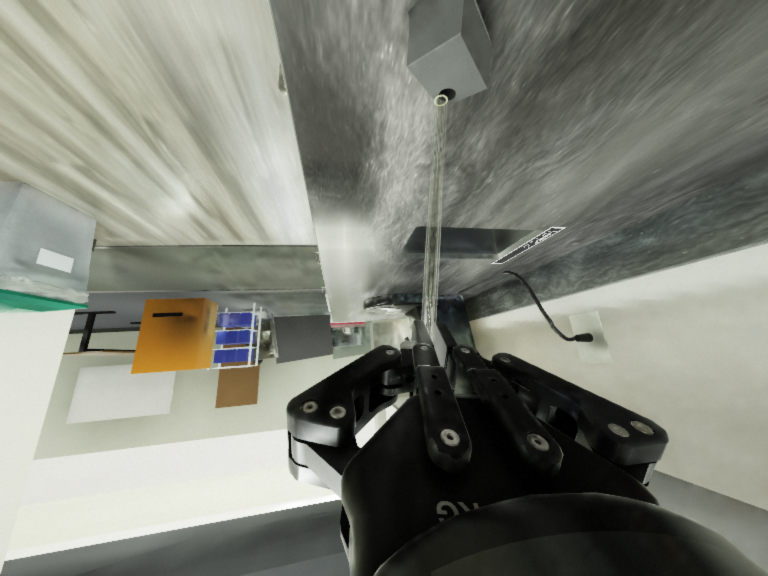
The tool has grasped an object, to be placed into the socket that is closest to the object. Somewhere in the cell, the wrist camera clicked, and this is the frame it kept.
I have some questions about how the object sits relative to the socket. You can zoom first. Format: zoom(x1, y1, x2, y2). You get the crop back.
zoom(390, 60, 490, 160)
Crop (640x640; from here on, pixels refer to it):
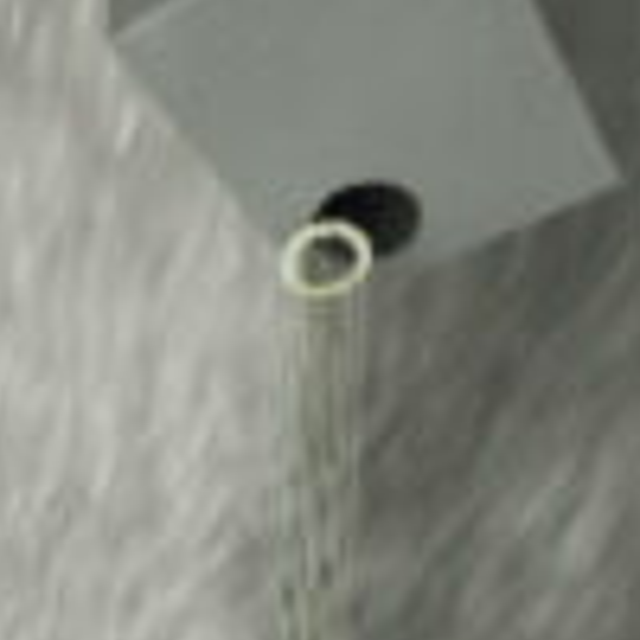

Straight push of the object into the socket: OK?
Not yet. Swing the object's rear end 6.9° farther from the camera, pivoting on its leading end. Move the object 4.2 mm right and 3.9 mm closer to the camera. Then slide it straight in.

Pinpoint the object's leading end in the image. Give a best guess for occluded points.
(325, 258)

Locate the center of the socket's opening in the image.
(365, 223)

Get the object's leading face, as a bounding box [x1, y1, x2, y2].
[279, 219, 371, 295]

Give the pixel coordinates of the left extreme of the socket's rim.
(310, 227)

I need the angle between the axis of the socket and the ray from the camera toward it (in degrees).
54.9

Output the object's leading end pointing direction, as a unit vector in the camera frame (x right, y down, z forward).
[0.06, -1.00, 0.05]

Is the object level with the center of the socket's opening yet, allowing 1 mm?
yes

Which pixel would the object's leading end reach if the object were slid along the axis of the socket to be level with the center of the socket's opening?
(325, 251)

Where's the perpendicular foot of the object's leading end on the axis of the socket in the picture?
(365, 230)
